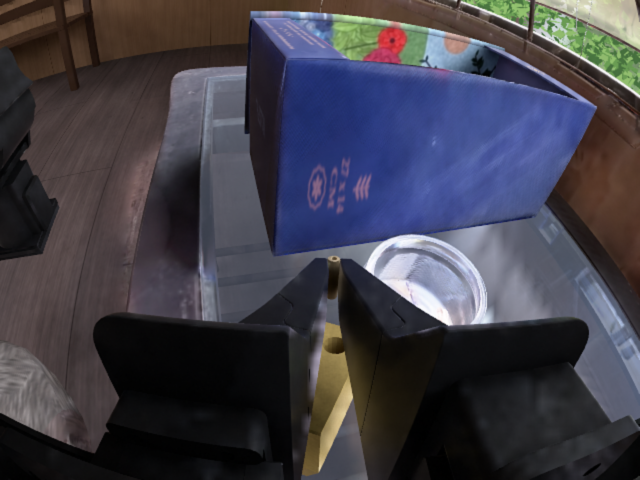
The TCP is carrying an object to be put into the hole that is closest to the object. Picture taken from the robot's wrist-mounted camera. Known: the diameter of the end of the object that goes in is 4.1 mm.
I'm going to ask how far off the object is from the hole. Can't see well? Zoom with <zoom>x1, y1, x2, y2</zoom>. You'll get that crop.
<zoom>250, 240, 420, 410</zoom>
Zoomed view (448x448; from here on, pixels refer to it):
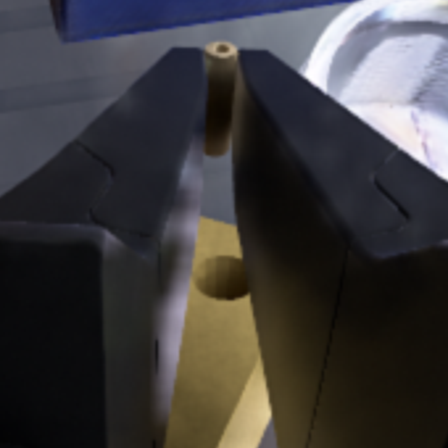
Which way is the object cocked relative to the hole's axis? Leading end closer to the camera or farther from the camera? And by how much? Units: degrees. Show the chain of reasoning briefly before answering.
Leading end at (214, 149)
10 mm back along its center line: (218, 86)
If it were straight, that would be at (217, 85)
The difference has a component of 0.7 px closer to the camera
At about 4.18 px/mm, that's 0.7 / 4.18 = 0.2 mm
Its back end leans asin(0.2 / 10) = 1° that way, so its leading end points farther from the camera
Answer: 1 deg farther
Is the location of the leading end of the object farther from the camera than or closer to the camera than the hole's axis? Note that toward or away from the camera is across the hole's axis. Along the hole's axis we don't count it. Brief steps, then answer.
Leading end at (214, 149), hole at (225, 277)
Gap along the axis ≈ 18.2 mm
Pushed straight in, it lands at (209, 248)
Its miss has a component of 27.5 px farther from the camera
Scale that way ≈ 4.79 px/mm
Offset = 27.5 / 4.79 = 5.7 mm
Answer: Farther
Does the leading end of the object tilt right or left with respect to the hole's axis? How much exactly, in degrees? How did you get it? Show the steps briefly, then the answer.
Leading end at (214, 149)
10 mm back along its center line: (218, 86)
If it were straight, that would be at (217, 85)
The difference has a component of 1.2 px right
At about 7.89 px/mm, that's 1.2 / 7.89 = 0.2 mm
Its back end leans asin(0.2 / 10) = 1° that way, so its leading end points left
Answer: 1 deg left
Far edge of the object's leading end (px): (215, 139)
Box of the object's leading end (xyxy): [198, 139, 229, 158]
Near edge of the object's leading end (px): (213, 158)
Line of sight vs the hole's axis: 45 deg
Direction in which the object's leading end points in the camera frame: [-0.04, 0.89, 0.46]
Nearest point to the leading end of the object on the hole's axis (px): (232, 176)
